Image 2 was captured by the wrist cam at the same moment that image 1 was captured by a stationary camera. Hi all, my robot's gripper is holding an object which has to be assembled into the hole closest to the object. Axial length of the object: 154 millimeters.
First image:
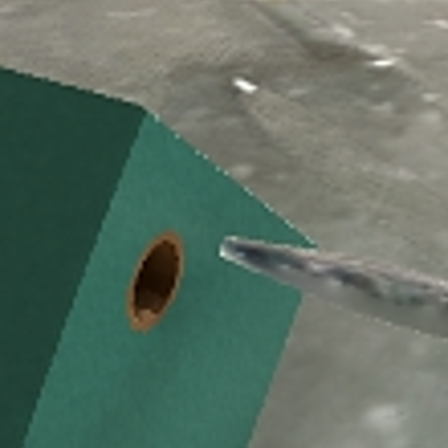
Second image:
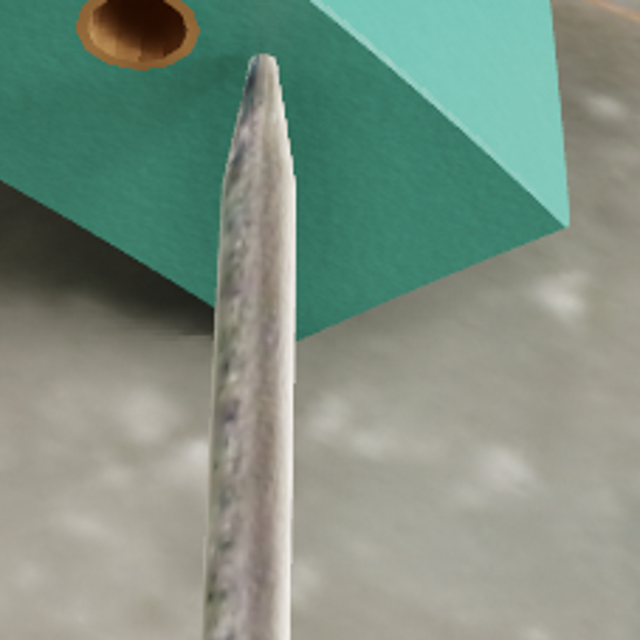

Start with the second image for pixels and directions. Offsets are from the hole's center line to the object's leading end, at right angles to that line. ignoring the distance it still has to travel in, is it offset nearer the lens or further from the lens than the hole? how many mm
further from the lens, 1 mm

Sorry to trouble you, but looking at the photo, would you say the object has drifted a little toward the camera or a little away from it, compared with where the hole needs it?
away

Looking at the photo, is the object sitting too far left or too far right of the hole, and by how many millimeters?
Too far right, 10 mm

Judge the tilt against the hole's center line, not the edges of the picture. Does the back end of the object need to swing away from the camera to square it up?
Yes

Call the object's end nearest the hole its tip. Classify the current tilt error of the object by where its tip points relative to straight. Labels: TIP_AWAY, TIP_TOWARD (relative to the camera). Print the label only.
TIP_AWAY
